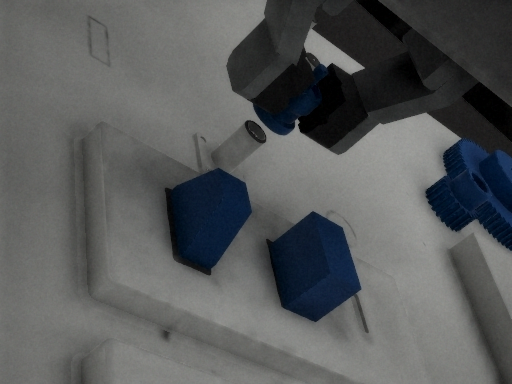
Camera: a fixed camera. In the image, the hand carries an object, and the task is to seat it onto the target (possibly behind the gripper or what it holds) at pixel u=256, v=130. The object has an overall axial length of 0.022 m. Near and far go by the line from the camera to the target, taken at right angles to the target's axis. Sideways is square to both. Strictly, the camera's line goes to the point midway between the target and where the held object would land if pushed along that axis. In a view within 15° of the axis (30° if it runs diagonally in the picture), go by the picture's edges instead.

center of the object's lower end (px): (270, 116)
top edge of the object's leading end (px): (253, 98)
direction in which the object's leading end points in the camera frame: [-0.68, 0.58, 0.46]
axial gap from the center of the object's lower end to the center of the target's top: 4.2 mm
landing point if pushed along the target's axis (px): (260, 125)

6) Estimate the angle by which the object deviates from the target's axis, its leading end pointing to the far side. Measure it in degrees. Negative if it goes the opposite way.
1

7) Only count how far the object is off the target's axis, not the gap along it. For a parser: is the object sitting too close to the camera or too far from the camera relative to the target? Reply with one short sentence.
It is too far from the camera.

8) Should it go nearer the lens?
Yes
